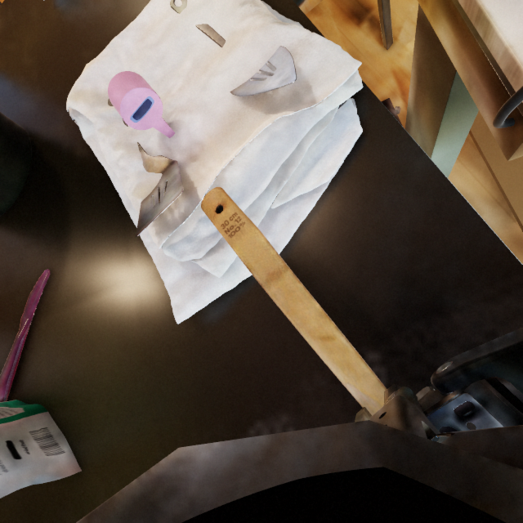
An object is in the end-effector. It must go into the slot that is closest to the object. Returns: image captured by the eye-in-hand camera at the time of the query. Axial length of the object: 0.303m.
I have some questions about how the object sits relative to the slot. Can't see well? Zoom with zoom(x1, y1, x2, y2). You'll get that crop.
zoom(80, 50, 300, 270)
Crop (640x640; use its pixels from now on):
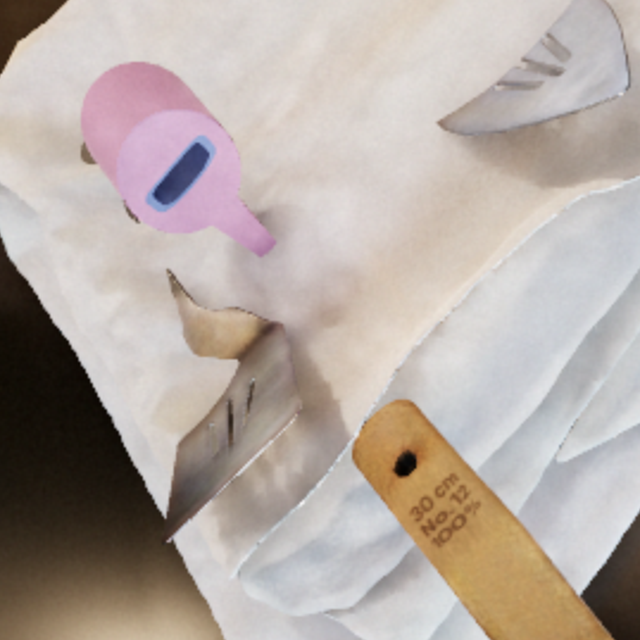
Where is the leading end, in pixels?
[377, 424]
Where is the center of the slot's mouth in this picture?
[182, 175]
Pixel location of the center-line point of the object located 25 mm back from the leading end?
[423, 479]
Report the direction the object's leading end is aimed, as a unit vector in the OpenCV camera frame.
[-0.55, -0.67, 0.51]
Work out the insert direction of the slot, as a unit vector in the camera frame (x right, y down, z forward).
[-0.57, -0.73, 0.38]
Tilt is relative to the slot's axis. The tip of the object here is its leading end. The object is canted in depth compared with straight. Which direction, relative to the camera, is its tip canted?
Away from the camera
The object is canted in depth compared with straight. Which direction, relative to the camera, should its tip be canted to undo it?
Toward the camera
